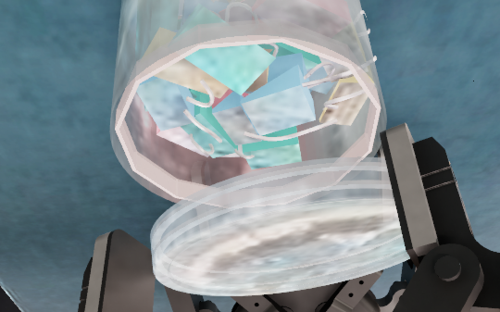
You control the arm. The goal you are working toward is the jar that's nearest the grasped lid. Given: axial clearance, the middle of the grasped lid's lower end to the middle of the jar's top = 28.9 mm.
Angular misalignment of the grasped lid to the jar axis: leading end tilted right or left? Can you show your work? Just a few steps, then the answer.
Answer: Leading end at (296, 225)
10 mm back along its center line: (301, 251)
If it were straight, that would be at (299, 250)
The difference has a component of 2.0 px right
At about 2.9 px/mm, that's 2.0 / 2.9 = 0.7 mm
Its back end leans asin(0.7 / 10) = 4° that way, so its leading end points left
Answer: Left
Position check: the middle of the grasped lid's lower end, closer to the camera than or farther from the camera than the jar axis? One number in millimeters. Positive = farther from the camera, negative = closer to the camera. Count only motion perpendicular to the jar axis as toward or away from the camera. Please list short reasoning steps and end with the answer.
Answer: Leading end at (296, 225), jar at (250, 140)
Gap along the axis ≈ 28.9 mm
Pushed straight on, it lands at (288, 159)
Its miss has a component of 22.1 px farther from the camera
Scale that way ≈ 1.66 px/mm
Offset = 22.1 / 1.66 = 13.3 mm
Answer: 13.3
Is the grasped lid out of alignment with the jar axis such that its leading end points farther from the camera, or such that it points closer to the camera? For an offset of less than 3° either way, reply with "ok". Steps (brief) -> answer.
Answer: Leading end at (296, 225)
10 mm back along its center line: (301, 251)
If it were straight, that would be at (299, 250)
The difference has a component of 2.3 px farther from the camera
At about 1.3 px/mm, that's 2.3 / 1.3 = 1.8 mm
Its back end leans asin(1.8 / 10) = 10° that way, so its leading end points closer to the camera
Answer: Closer
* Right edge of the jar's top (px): (379, 128)
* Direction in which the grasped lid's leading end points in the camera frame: [-0.15, -0.93, 0.34]
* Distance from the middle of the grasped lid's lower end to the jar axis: 19.0 mm
